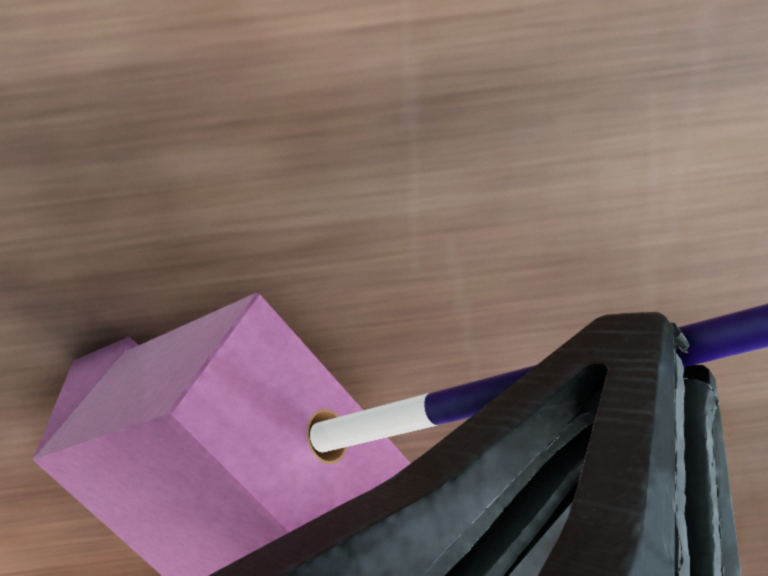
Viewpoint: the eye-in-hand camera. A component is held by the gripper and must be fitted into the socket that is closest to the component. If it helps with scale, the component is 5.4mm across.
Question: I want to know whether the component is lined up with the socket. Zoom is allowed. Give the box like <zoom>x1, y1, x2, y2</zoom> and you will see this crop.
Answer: <zoom>250, 340, 450, 540</zoom>
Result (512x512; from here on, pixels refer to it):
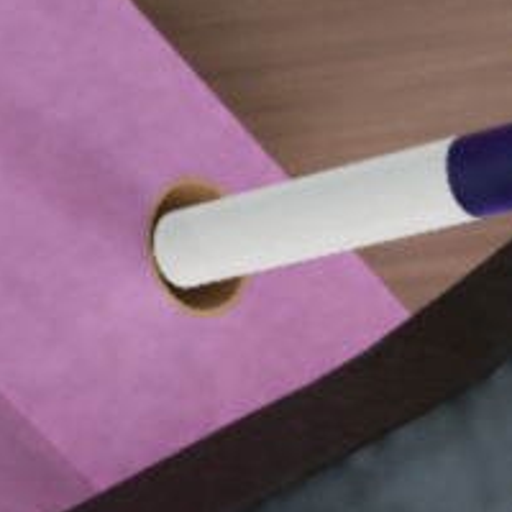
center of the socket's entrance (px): [198, 246]
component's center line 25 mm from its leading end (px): [459, 179]
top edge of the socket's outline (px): [184, 184]
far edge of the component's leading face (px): [205, 242]
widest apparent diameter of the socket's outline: 127 px
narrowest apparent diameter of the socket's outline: 92 px
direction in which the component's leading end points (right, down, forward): [-0.76, 0.28, 0.59]
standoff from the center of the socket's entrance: 0.09 cm
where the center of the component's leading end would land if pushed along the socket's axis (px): [172, 251]
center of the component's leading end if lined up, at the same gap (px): [207, 244]

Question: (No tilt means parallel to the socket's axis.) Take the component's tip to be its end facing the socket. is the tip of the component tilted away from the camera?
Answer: no

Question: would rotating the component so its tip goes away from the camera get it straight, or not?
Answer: yes

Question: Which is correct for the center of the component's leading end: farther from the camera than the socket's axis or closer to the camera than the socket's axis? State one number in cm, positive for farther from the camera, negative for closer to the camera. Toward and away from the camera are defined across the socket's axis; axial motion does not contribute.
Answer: -0.26

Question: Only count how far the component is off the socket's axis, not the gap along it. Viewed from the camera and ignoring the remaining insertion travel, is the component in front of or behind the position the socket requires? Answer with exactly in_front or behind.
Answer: in_front
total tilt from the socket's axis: 4 deg
